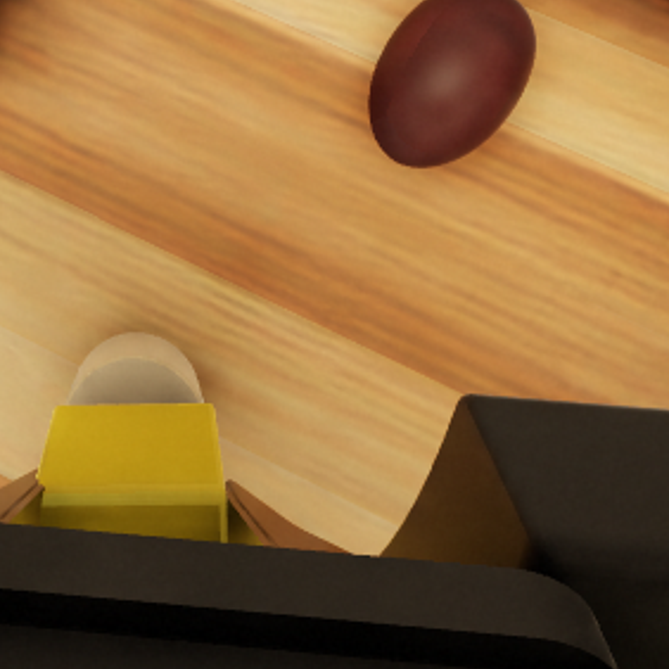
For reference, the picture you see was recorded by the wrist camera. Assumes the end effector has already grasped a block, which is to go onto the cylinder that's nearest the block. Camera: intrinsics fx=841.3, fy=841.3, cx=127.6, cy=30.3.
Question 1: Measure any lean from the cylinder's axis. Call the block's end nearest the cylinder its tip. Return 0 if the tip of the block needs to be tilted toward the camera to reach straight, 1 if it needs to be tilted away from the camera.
1

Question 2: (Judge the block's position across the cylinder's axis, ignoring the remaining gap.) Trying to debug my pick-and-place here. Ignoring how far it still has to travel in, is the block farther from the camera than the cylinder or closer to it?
Farther

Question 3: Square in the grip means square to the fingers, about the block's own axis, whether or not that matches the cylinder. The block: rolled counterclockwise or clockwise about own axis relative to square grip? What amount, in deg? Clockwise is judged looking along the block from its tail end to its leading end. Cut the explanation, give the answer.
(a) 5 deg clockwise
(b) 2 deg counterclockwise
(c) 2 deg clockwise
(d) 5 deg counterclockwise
d

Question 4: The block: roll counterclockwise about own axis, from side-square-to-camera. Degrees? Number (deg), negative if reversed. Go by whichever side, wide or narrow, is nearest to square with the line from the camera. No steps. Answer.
+5

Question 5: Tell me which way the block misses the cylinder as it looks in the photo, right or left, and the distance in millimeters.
Right, 1 millimeter

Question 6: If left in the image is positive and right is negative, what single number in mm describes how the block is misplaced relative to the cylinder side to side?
-1 mm

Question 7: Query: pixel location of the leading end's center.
(136, 480)

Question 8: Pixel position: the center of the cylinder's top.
(133, 435)

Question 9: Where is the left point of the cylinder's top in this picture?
(58, 429)

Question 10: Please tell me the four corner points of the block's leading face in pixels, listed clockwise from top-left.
(54, 402), (213, 399), (218, 558), (59, 559)

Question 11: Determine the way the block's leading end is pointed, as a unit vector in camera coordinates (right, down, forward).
[0.04, -0.02, 1.00]

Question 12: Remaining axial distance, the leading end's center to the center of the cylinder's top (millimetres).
Can't tell exactly from nearly end-on: roughly 0 to 18 mm. A look from the side would help.

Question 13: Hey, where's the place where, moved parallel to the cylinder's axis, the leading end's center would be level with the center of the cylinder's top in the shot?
(136, 470)
